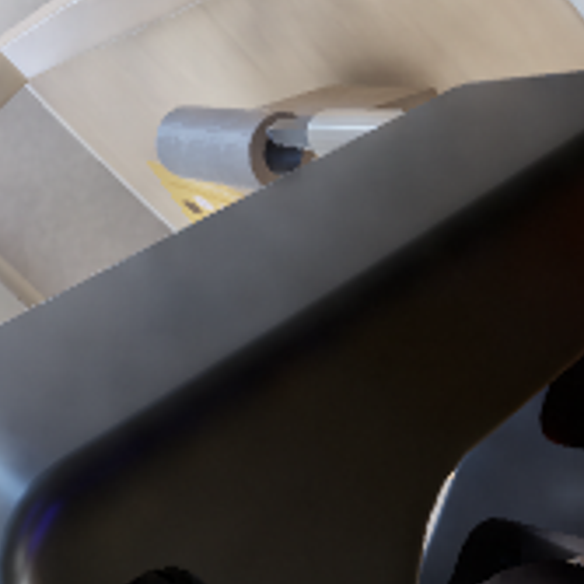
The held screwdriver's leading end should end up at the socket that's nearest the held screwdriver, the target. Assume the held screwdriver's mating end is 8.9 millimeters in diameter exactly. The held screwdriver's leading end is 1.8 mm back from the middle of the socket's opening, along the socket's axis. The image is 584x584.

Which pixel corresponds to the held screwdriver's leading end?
[270, 131]
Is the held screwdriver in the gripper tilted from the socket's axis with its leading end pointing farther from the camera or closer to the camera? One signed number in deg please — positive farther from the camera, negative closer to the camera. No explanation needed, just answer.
2
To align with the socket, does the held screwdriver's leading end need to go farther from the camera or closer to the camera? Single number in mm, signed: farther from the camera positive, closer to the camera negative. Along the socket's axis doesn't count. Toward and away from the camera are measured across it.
4.8
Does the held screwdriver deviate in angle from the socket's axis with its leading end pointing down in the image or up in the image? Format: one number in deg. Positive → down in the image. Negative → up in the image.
1
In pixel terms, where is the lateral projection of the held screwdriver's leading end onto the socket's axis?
[288, 153]
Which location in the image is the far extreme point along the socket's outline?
[302, 154]
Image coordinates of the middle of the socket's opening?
[283, 152]
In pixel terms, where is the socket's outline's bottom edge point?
[281, 176]
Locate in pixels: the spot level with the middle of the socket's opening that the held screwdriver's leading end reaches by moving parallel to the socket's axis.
[266, 131]
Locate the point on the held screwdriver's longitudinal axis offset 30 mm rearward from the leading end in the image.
[351, 134]
